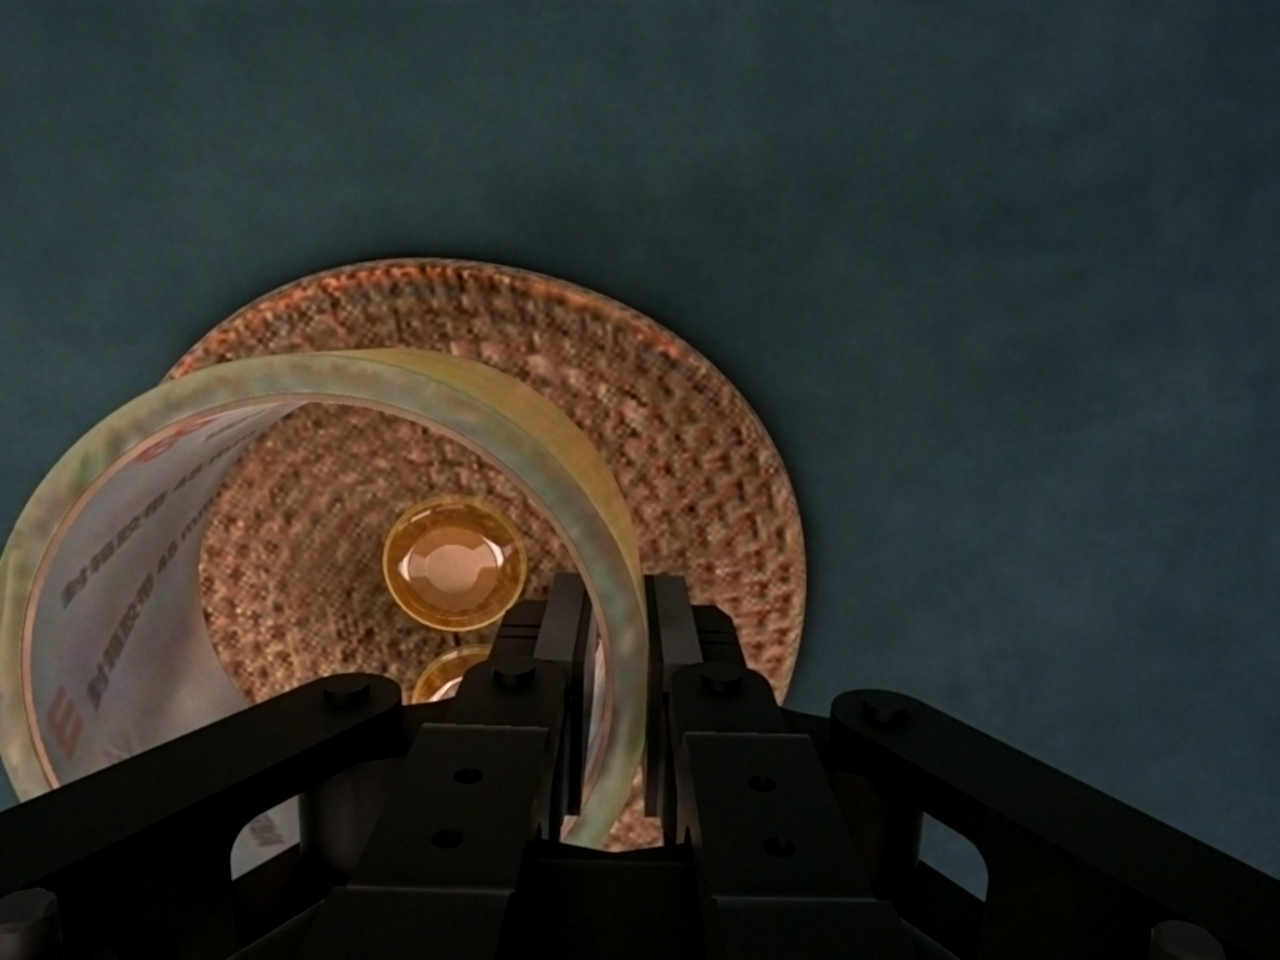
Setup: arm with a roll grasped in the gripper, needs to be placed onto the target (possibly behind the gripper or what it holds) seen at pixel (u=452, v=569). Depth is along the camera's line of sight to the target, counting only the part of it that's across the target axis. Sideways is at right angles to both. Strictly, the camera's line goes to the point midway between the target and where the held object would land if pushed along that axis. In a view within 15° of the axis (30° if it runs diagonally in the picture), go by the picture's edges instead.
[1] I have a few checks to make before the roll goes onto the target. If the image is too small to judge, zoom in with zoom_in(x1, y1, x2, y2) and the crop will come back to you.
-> zoom_in(0, 200, 750, 950)
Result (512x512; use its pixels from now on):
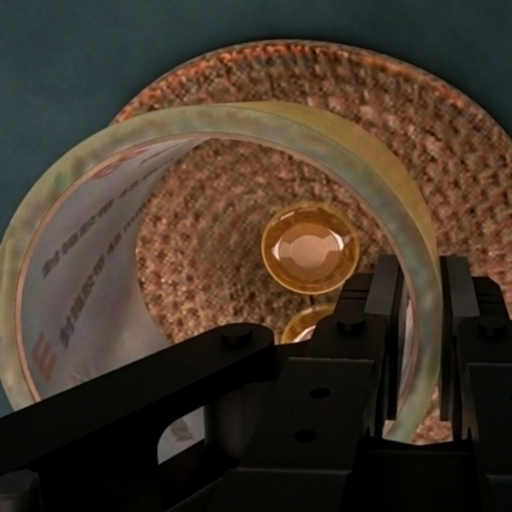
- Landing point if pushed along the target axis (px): (288, 241)
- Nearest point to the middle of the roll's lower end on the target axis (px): (299, 275)
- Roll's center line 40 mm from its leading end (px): (236, 311)
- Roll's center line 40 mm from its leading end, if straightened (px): (241, 328)
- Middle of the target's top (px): (309, 252)
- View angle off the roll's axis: 19°
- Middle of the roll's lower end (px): (276, 263)

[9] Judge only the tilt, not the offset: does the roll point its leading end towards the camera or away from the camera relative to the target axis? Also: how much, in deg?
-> Away, 5°

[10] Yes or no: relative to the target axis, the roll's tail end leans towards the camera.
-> Yes

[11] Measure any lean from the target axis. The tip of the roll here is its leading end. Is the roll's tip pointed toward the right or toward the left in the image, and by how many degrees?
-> Toward the right, 4°
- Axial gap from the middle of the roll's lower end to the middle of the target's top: 19 mm
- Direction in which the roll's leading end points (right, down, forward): [-0.02, -0.15, 0.99]

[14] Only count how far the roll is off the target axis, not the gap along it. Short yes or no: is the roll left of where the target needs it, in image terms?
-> Yes
